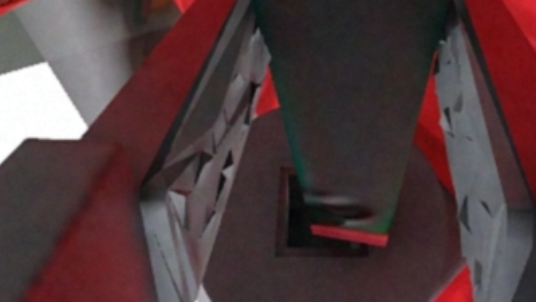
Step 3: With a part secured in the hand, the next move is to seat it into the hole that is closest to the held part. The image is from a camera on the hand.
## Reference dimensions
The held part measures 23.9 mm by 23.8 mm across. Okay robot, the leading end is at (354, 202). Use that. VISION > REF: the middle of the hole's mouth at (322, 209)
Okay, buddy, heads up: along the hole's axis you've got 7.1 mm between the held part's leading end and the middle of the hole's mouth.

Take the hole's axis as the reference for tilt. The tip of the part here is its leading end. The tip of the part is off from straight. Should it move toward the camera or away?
toward
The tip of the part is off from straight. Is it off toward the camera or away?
away
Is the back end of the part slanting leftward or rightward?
It slants leftward.
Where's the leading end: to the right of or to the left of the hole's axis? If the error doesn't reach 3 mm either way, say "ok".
Right
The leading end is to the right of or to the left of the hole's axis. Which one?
Right
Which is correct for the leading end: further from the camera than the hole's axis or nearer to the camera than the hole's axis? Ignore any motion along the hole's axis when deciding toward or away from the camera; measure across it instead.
Further
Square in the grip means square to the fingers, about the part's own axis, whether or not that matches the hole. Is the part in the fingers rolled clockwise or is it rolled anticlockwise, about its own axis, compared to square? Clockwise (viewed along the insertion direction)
Clockwise
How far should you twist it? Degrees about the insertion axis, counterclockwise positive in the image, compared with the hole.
+10
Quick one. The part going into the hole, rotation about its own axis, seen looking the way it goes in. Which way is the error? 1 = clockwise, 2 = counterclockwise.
1
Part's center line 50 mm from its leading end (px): (355, 150)
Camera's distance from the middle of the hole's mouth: 19.6 cm
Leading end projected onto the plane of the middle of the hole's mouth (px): (352, 210)
